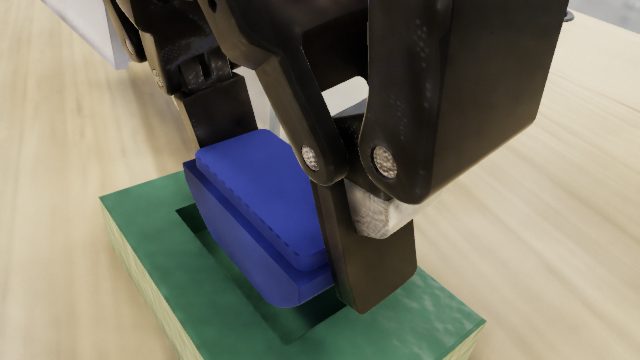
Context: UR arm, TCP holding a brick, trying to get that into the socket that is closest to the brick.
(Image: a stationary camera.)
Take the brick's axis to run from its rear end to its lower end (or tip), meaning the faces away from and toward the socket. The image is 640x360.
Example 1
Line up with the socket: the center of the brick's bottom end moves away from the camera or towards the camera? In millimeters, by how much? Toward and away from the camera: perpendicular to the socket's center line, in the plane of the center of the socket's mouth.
3 mm away

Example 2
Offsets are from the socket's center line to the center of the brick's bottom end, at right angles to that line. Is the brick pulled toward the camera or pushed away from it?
pulled

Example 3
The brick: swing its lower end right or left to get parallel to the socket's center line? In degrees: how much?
4.8° left

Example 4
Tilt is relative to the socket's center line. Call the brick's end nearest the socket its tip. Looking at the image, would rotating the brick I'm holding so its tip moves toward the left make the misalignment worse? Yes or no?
No

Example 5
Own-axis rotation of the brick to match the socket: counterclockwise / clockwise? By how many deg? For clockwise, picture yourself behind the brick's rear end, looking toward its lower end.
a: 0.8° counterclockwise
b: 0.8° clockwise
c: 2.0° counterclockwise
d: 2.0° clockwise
c

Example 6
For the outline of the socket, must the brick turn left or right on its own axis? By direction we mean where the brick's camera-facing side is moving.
Right

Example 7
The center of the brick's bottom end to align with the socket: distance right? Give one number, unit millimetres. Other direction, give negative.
-5

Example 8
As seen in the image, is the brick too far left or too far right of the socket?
Too far right

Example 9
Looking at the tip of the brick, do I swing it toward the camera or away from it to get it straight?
Away

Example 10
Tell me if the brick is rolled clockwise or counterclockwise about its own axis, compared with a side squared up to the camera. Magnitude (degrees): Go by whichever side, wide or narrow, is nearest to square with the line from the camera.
31.6° counterclockwise
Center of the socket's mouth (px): [267, 246]
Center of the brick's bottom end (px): [283, 244]
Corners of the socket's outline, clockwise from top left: [174, 210], [255, 180], [373, 288], [284, 345]
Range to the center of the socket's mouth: 14.7 cm
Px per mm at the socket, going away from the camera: 2.2
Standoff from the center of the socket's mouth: 5 mm
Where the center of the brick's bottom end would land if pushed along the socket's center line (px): [282, 255]
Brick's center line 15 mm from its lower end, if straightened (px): [285, 206]
